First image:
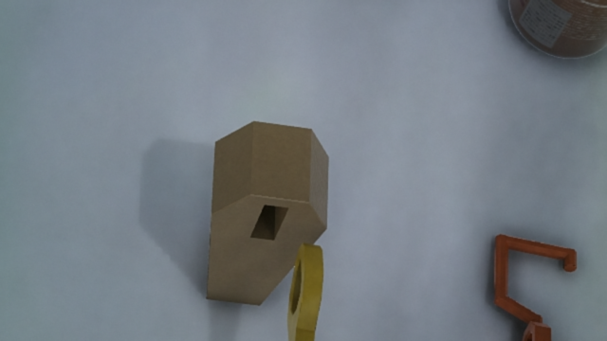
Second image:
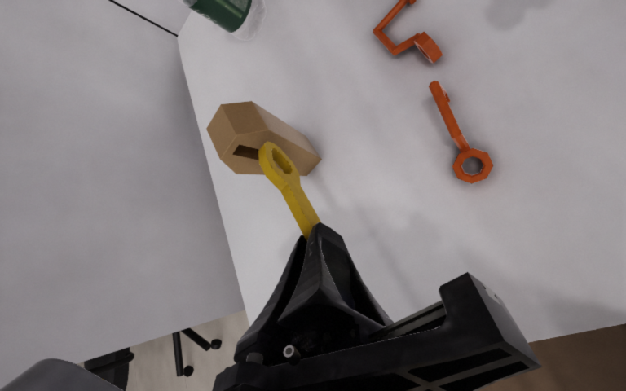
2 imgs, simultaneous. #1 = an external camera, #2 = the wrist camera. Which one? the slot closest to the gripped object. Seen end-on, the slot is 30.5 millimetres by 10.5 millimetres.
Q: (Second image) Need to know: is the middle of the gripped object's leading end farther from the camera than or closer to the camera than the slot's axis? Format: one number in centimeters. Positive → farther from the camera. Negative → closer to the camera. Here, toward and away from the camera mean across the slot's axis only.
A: -1.13
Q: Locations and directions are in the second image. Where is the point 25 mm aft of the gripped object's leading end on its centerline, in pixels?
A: [281, 171]
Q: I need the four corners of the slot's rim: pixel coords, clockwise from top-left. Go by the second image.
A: [239, 144], [269, 152], [262, 161], [232, 154]
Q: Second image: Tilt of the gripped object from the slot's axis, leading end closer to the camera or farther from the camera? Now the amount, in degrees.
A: 3° closer
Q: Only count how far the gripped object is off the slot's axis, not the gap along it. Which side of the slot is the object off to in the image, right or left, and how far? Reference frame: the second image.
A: Right, 13.3 mm
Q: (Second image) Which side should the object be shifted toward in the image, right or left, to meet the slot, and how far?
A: Left, 13.3 mm
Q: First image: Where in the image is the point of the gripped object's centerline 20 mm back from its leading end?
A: [305, 290]
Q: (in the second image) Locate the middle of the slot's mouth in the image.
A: [251, 153]
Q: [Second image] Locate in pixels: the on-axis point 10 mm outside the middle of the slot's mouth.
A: [256, 162]
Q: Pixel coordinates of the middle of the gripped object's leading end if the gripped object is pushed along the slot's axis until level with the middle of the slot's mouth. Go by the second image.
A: [262, 136]
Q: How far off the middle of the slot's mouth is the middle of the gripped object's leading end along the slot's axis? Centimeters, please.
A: 0.98 cm
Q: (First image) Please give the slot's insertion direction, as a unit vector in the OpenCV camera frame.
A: [0.03, -0.87, 0.49]
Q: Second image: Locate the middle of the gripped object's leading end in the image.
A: [267, 145]
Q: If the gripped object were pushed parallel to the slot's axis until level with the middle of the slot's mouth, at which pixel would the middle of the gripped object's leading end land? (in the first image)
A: [310, 226]
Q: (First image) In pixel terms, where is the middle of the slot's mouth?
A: [269, 222]
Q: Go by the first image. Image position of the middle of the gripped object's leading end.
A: [309, 247]
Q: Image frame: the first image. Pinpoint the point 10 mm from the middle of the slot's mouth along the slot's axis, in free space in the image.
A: [268, 243]
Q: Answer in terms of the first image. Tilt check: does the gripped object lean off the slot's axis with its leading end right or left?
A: Right
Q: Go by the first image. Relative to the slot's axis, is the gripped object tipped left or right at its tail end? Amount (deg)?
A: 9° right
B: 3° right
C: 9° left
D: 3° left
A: D
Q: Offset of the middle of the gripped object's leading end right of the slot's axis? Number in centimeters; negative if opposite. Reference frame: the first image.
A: 1.74
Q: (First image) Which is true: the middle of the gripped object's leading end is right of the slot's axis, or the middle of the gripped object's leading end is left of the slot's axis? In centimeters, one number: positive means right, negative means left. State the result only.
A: 1.74
